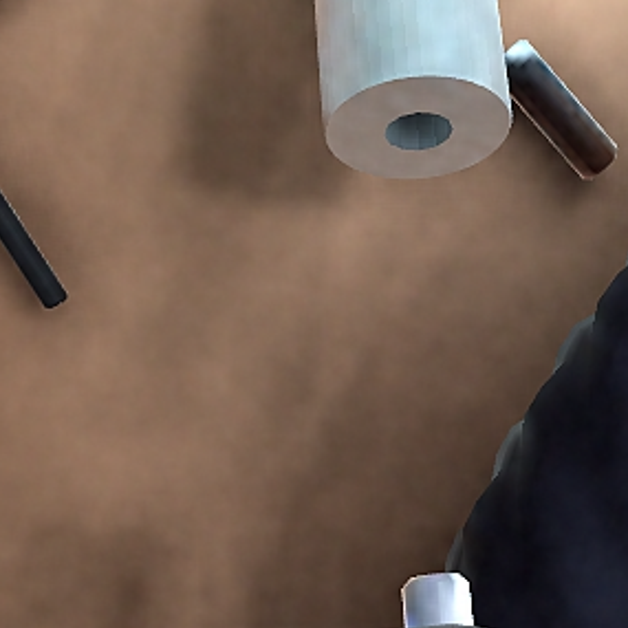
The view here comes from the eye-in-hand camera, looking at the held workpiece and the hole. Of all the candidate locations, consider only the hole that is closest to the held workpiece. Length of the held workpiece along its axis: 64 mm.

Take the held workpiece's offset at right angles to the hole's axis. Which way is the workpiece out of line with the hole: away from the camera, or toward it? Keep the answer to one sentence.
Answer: It is out of line toward the camera.

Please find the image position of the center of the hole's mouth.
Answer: x=418, y=132

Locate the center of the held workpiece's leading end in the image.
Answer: x=434, y=576

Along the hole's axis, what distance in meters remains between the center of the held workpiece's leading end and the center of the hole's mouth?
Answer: 0.0618 m

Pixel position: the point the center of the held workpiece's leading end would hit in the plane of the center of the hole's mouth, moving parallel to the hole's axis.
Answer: x=390, y=97

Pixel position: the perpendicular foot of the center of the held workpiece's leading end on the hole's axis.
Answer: x=463, y=582
